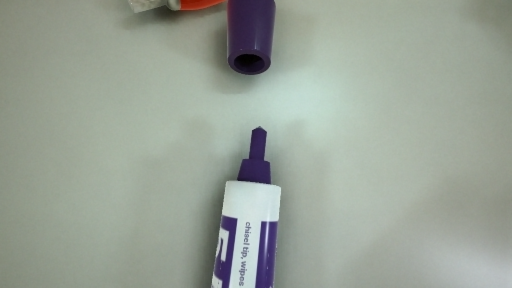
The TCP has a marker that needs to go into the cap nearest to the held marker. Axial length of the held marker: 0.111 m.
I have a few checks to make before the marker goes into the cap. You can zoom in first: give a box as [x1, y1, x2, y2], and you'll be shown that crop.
[160, 10, 380, 230]
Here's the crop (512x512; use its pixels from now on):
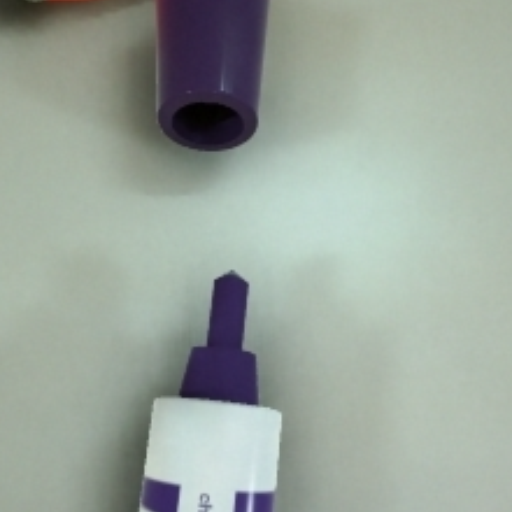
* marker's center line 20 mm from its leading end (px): [217, 412]
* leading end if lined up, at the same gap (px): [201, 270]
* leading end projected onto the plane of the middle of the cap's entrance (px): [237, 122]
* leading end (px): [232, 269]
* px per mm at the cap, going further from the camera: 3.9
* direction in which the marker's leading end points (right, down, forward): [0.11, -0.97, 0.24]
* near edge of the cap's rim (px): [207, 101]
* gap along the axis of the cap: 23.6 mm
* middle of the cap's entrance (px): [207, 125]
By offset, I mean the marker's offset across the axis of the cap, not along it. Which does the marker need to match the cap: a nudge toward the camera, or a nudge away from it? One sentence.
It needs a nudge away from the camera.
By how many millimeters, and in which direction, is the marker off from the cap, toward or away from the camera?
1.0 mm toward the camera
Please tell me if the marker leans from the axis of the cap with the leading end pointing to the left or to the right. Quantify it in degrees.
4° right
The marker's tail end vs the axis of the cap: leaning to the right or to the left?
left
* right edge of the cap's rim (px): [244, 126]
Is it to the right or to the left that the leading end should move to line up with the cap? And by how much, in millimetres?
4.5 mm left
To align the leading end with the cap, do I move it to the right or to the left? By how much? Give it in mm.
4.5 mm left
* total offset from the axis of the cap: 4.6 mm
